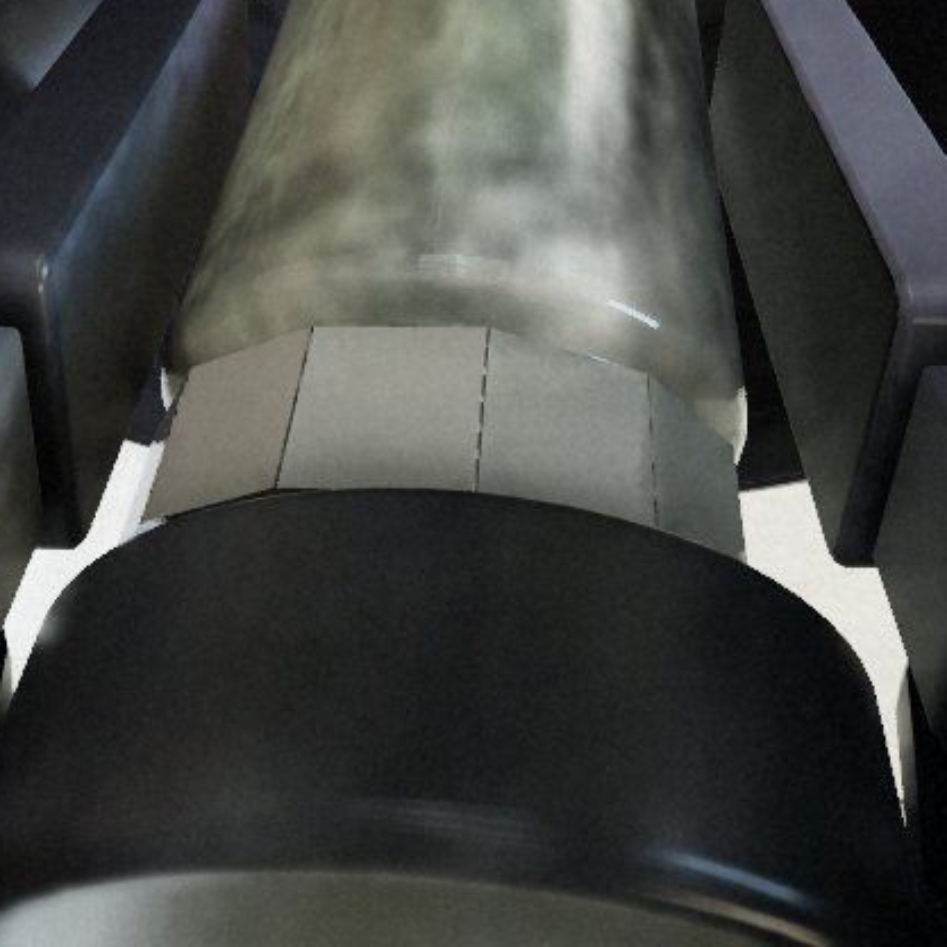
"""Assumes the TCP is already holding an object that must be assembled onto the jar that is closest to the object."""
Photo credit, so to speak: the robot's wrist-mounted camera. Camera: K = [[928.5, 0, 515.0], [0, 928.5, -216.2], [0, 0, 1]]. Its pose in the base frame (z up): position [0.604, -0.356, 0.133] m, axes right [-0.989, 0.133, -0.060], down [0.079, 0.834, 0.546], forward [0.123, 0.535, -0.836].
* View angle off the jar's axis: 76°
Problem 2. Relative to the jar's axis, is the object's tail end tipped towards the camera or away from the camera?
Towards
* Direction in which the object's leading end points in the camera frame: [0.05, -0.45, 0.89]
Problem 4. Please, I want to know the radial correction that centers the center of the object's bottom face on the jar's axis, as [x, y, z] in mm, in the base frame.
[2.4, 2.8, 0.0]
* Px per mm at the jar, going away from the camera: 5.6
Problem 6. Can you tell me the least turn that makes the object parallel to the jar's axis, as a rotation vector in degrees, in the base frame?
[-6, 2, 0]
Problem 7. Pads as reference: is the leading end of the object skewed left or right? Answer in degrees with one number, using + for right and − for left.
+3
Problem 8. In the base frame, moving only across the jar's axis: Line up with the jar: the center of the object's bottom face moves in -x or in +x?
+x
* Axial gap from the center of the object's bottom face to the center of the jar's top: 4.2 mm
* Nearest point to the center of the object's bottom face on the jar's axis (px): [419, 722]
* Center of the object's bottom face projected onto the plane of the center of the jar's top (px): [461, 608]
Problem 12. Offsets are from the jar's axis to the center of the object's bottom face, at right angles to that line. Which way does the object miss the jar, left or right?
right
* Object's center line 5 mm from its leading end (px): [442, 844]
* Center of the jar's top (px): [430, 624]
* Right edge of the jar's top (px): [751, 657]
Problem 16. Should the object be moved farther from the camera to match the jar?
Yes
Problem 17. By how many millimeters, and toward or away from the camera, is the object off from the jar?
3.2 mm toward the camera.
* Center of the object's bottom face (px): [453, 709]
